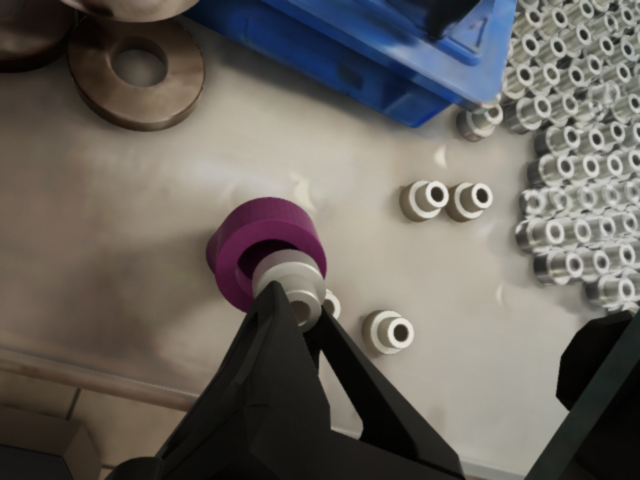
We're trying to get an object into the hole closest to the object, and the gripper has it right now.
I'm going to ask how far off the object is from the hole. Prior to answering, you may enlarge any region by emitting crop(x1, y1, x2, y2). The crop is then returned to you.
crop(190, 190, 360, 360)
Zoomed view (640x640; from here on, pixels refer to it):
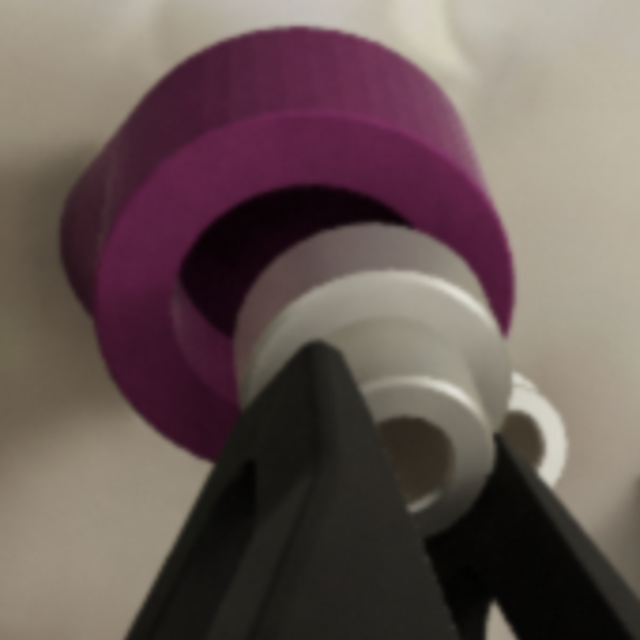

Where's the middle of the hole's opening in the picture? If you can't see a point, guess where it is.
[308, 306]

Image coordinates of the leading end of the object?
[364, 341]

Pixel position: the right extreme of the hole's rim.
[441, 286]

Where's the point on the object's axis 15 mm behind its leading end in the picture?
[382, 409]

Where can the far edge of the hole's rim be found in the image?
[325, 418]

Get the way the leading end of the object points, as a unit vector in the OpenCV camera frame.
[-0.20, -0.39, 0.90]

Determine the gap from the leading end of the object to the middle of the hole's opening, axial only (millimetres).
10.7 mm

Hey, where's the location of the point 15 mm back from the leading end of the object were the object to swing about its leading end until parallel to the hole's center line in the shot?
[376, 413]

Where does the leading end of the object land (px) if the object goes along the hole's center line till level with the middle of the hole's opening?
[356, 295]

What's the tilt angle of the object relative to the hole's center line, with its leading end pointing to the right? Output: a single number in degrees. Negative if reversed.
-3

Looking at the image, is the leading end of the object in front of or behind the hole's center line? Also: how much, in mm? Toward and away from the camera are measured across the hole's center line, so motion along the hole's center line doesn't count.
In front, 0.5 mm
